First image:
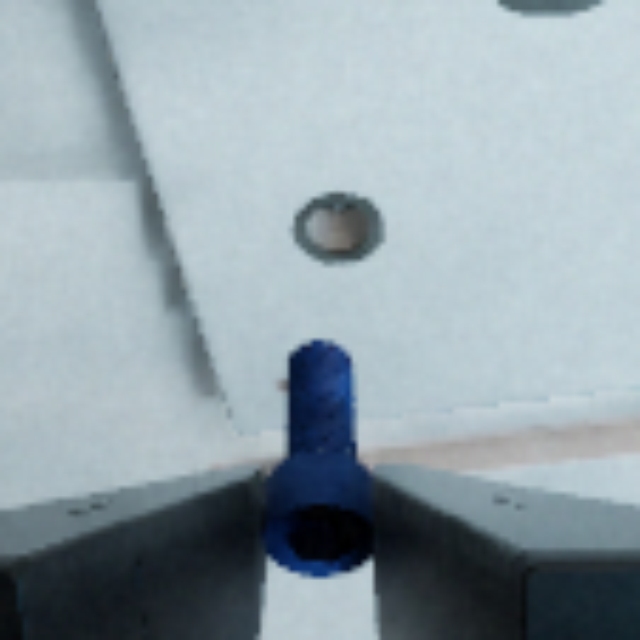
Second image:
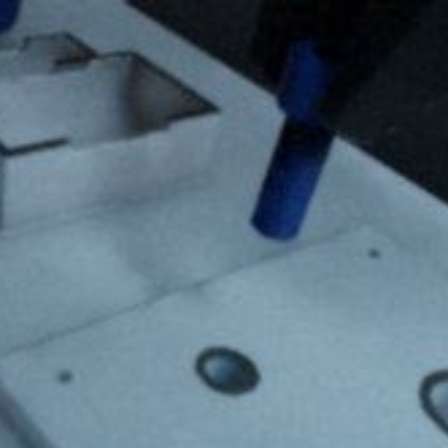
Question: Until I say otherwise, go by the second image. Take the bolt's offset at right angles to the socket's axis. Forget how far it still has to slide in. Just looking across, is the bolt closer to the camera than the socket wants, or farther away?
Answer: farther away
